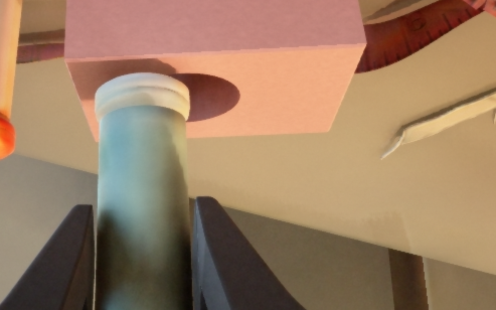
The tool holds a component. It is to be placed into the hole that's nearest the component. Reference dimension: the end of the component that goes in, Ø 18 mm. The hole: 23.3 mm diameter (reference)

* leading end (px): [142, 91]
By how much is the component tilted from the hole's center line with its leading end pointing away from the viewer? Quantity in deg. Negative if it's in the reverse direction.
0
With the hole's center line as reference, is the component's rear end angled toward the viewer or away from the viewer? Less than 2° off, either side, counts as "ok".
ok
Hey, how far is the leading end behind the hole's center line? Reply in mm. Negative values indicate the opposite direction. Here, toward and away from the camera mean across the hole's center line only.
-9.8
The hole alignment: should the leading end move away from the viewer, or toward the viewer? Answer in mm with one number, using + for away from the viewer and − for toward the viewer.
9.8
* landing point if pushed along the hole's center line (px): [141, 78]
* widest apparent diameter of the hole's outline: 113 px
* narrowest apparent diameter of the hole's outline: 49 px
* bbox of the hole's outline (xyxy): [127, 73, 240, 122]
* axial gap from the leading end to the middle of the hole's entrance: 2.8 mm
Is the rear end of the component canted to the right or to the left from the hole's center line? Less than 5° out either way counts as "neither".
neither
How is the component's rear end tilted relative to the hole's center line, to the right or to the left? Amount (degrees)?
0°
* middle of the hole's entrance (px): [183, 99]
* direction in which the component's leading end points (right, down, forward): [0.00, -0.88, 0.47]
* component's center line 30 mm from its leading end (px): [143, 248]
